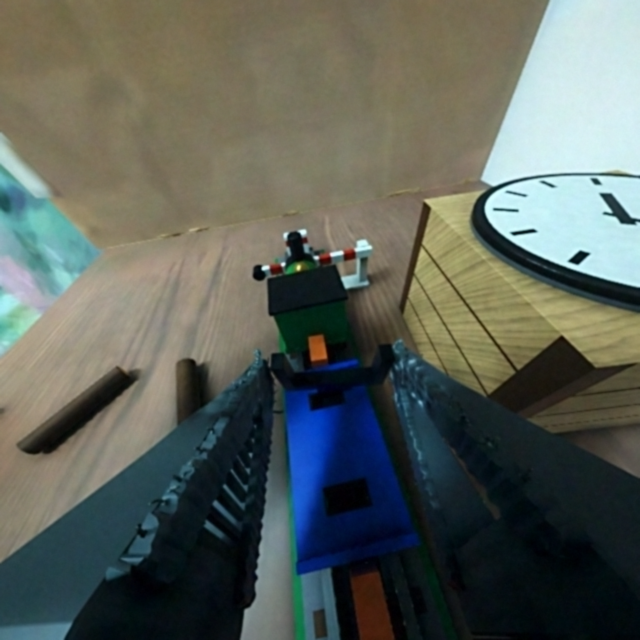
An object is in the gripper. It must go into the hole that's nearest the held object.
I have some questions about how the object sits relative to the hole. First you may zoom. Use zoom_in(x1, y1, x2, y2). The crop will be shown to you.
zoom_in(270, 310, 390, 430)
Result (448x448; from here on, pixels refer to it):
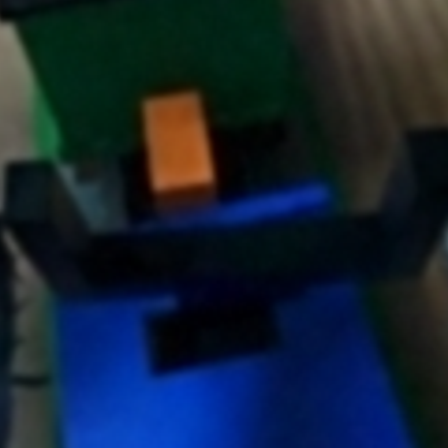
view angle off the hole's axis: 21°
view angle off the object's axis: 17°
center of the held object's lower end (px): (239, 283)
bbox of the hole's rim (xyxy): [147, 292, 276, 371]
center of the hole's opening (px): (210, 330)
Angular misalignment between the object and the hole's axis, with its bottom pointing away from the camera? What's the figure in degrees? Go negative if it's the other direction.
7
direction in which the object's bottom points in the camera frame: [0.08, 0.55, 0.83]
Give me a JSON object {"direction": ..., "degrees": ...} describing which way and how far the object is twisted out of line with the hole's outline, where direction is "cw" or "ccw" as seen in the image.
{"direction": "cw", "degrees": 8}
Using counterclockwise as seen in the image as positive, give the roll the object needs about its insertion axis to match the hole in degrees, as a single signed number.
8
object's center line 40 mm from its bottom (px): (229, 183)
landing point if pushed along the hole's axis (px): (246, 329)
